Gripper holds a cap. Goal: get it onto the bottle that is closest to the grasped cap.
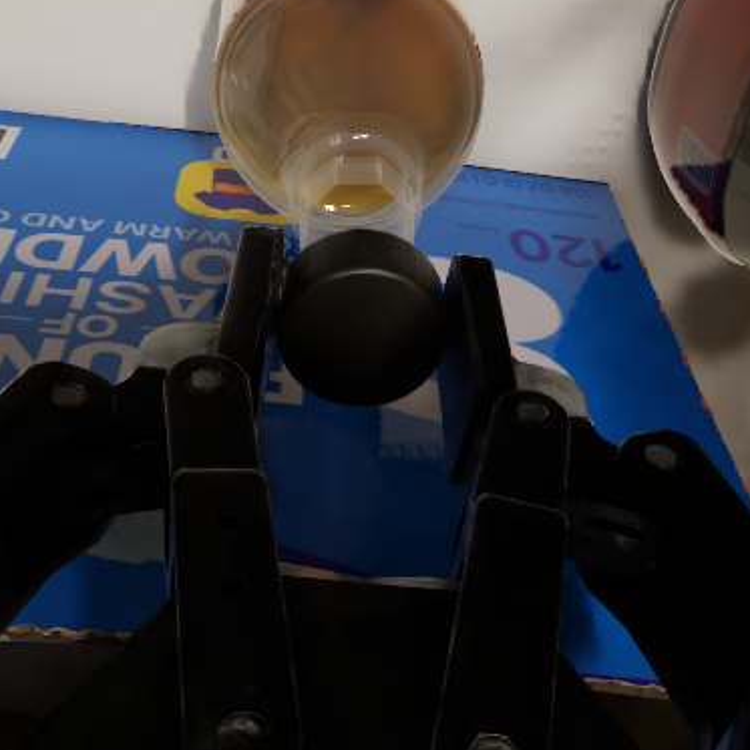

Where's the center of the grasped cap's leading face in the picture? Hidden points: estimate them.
(360, 302)

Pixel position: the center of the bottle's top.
(357, 230)

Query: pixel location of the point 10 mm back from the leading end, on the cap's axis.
(362, 331)

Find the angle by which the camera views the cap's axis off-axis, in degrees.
30°

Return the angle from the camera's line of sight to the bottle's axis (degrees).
29°

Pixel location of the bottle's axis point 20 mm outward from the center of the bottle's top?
(360, 283)

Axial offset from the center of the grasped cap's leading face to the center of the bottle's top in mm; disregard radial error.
26 mm

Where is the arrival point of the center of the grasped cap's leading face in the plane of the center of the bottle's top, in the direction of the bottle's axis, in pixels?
(356, 230)

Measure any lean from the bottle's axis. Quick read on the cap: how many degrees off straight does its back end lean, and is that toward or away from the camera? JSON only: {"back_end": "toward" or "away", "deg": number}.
{"back_end": "toward", "deg": 4}

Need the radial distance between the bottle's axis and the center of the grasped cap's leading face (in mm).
0 mm
